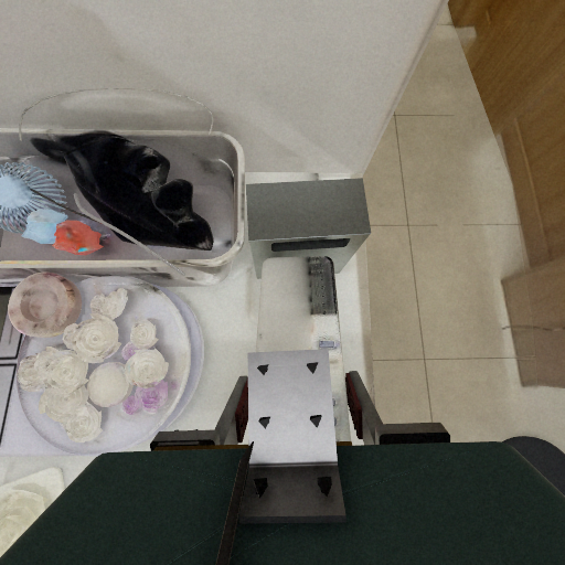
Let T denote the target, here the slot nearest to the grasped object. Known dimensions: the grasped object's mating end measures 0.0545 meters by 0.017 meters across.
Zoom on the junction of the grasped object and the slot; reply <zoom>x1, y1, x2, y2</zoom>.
<zoom>180, 210, 380, 410</zoom>
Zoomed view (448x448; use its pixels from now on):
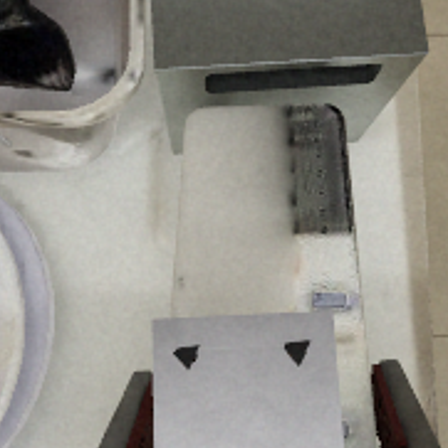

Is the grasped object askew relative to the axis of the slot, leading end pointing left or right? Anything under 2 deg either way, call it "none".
right

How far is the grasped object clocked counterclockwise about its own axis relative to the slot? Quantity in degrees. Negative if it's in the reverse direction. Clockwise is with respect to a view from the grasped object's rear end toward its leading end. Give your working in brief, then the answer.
Across its leading end, its midline runs from (196, 118) to (333, 113)
Matched to the slot, that would run from (195, 114) to (333, 117)
So it's rolled about 6° counterclockwise
Answer: 6

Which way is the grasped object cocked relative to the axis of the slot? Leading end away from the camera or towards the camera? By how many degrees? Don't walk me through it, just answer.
19 deg away

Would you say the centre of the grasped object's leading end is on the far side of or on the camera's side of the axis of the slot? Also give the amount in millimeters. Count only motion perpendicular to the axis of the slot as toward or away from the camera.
Unclear from this view: somewhere between 18.0 mm to the far side and 29.0 mm to the far side. I'd look again from closer, or from another side.
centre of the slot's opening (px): (292, 79)
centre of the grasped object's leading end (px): (264, 115)
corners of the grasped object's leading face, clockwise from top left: (193, 104), (334, 99), (332, 126), (199, 130)
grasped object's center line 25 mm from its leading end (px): (265, 177)
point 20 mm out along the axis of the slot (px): (298, 138)
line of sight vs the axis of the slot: 70 deg
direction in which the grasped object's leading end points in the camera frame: [0.01, -0.85, 0.53]
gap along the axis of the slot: 5.2 mm
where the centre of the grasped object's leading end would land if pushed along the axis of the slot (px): (263, 101)
